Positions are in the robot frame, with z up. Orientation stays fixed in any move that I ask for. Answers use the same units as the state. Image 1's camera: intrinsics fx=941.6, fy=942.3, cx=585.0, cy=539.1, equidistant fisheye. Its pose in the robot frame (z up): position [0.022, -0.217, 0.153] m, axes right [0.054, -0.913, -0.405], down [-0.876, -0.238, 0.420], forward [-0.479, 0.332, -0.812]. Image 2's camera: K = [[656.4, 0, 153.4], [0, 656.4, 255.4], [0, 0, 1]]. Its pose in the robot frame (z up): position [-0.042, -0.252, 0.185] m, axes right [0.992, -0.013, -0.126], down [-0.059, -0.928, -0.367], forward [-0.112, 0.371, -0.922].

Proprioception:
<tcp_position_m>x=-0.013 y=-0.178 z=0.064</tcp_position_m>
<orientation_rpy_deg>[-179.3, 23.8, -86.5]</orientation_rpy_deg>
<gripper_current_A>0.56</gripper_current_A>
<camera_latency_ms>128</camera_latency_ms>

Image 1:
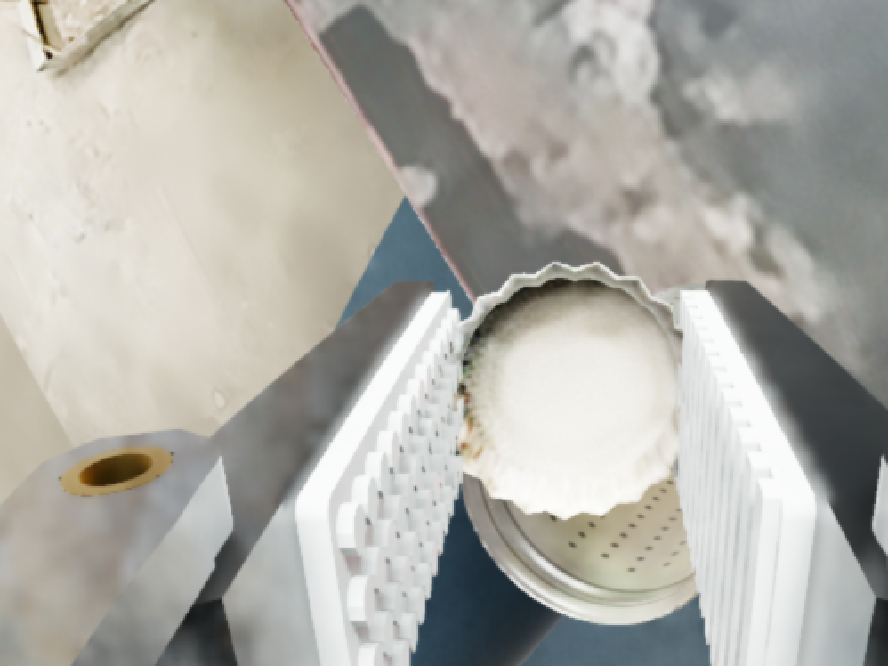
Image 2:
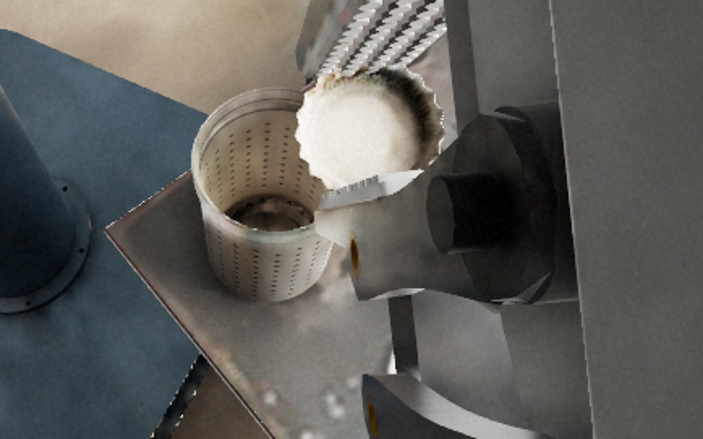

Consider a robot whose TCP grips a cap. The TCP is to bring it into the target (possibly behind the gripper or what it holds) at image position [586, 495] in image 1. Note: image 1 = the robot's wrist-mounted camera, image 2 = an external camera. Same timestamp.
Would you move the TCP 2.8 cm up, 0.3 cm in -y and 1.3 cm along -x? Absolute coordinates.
x=-0.026 y=-0.181 z=0.092
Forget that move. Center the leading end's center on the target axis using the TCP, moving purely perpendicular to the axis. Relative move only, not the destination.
x=-0.018 y=0.000 z=0.000
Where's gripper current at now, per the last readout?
0.56 A
